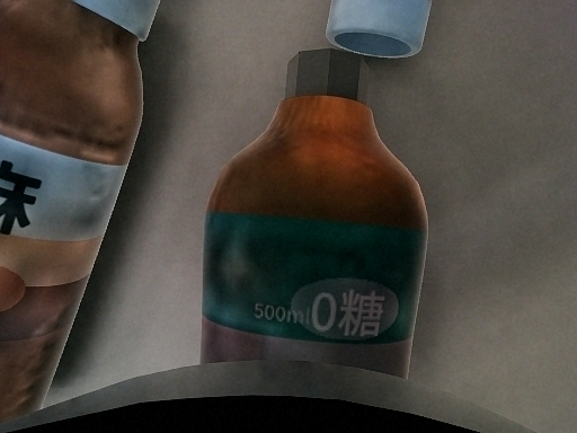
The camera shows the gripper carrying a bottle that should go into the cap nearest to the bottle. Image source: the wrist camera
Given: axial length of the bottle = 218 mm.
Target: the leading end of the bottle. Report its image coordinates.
(328, 65)

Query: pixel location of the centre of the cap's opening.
(372, 44)

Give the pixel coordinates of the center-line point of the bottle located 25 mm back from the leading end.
(321, 148)

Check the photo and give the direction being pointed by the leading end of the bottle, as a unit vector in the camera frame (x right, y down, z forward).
[0.09, -1.00, 0.04]

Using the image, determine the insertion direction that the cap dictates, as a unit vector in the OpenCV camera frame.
[0.18, -0.97, -0.14]

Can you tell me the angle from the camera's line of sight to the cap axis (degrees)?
75

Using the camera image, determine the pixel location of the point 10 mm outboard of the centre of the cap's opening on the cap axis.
(365, 78)

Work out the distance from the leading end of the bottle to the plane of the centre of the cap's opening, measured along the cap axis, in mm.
9.4

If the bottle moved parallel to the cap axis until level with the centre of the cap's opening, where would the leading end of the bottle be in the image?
(334, 32)

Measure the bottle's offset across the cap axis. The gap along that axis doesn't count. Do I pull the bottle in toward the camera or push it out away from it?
Push it out away from the camera, 6.1 mm.

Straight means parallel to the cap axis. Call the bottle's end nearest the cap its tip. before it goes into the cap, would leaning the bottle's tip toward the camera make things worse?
no

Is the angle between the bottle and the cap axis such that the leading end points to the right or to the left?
Left

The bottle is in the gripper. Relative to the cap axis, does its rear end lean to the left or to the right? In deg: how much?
6° right
